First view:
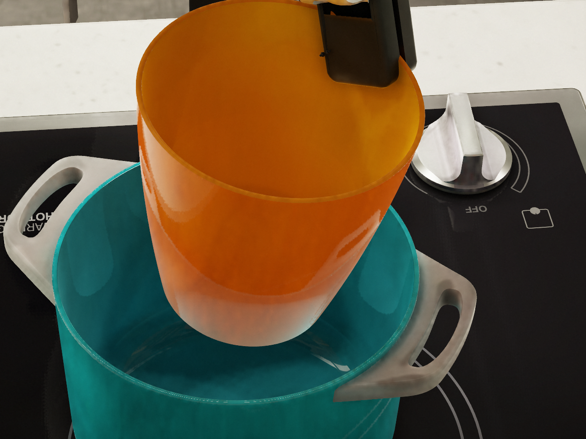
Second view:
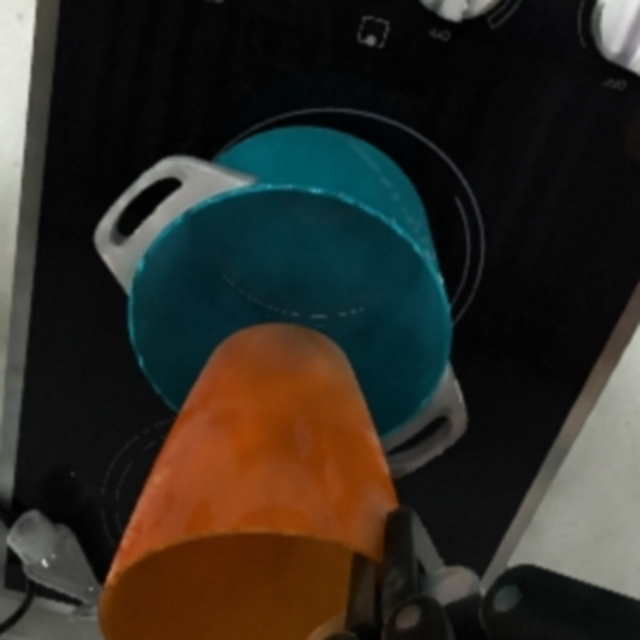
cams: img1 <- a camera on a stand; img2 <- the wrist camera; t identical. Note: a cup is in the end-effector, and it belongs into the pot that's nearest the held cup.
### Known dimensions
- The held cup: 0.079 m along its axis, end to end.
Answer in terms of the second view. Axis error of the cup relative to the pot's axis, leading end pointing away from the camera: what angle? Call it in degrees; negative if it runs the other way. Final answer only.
-6
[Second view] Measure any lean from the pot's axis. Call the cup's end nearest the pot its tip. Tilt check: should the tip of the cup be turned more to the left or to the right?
right
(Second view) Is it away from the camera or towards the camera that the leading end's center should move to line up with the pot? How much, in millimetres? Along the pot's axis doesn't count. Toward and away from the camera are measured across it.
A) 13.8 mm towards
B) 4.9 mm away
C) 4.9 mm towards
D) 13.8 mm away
A
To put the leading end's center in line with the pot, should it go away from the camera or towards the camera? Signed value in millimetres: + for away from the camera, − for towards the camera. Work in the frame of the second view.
-13.8
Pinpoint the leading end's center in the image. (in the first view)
[245, 281]
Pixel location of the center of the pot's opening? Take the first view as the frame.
[235, 263]
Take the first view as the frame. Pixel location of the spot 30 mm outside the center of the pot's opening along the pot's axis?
[236, 191]
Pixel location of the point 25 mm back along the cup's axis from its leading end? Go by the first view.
[255, 227]
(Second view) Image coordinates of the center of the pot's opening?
[287, 334]
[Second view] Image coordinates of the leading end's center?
[279, 376]
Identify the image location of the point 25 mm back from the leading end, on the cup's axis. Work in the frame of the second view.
[275, 437]
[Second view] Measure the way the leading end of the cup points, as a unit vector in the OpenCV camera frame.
[0.00, -0.47, 0.88]
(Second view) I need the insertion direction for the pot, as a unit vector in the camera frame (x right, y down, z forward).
[0.08, -0.37, 0.93]
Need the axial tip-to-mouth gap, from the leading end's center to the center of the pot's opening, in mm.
5.7
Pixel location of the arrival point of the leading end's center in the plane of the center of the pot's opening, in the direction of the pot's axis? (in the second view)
[281, 365]
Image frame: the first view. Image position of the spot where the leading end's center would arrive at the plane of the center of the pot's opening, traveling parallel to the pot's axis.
[244, 294]
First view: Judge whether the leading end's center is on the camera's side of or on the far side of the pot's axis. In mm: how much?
13.5 mm to the camera's side
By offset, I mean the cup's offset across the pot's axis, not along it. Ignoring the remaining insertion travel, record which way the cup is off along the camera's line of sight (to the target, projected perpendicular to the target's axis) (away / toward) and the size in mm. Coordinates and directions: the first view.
Toward, 13.5 mm
